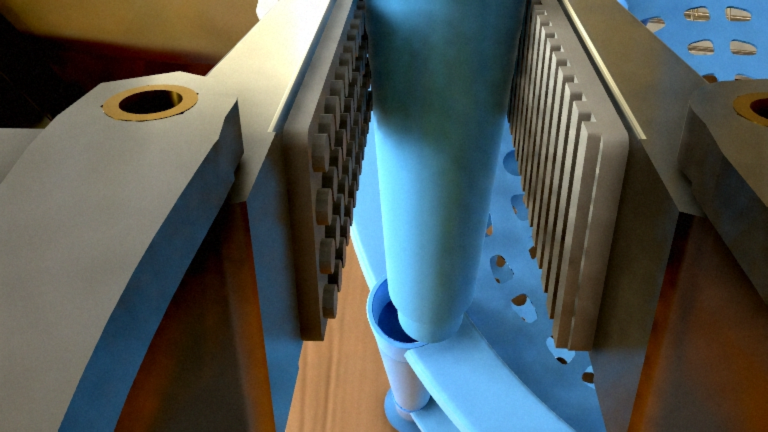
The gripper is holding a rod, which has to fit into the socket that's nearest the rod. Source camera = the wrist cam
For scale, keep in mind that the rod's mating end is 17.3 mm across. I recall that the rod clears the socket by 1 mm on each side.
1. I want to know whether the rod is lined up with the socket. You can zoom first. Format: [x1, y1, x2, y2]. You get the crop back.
[300, 192, 540, 432]
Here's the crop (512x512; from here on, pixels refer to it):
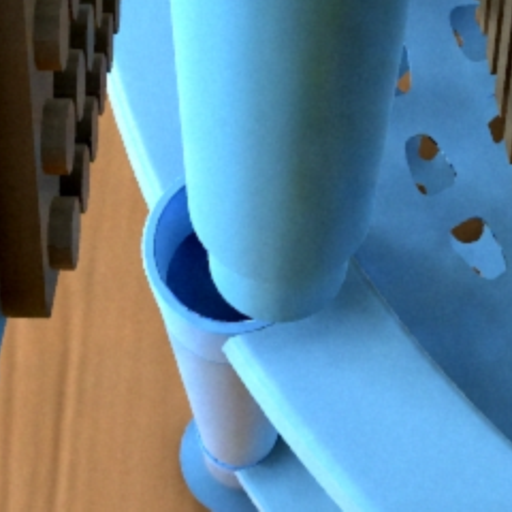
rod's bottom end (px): (278, 258)
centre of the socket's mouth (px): (231, 245)
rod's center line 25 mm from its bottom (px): (282, 172)
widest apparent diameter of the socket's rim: 153 px
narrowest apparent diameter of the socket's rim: 149 px
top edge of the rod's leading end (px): (276, 195)
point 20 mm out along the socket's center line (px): (230, 208)
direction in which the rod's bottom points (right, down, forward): [0.04, 0.50, 0.87]
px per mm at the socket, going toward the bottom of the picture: 7.7

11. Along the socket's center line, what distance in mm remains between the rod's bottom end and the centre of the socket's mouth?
Hard to tell when looking along the axis: about 0 to 20 mm. A side view would settle it.
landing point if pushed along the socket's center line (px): (277, 265)
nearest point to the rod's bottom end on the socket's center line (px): (231, 238)
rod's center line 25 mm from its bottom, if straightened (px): (282, 212)

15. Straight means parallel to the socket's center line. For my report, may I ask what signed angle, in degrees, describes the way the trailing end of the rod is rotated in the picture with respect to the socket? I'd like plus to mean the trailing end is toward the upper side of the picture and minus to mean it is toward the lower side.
+11°

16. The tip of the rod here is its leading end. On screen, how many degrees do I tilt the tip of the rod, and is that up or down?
11°, up

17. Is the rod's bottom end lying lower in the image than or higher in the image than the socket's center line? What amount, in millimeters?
2.6 mm lower
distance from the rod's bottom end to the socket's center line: 6.3 mm
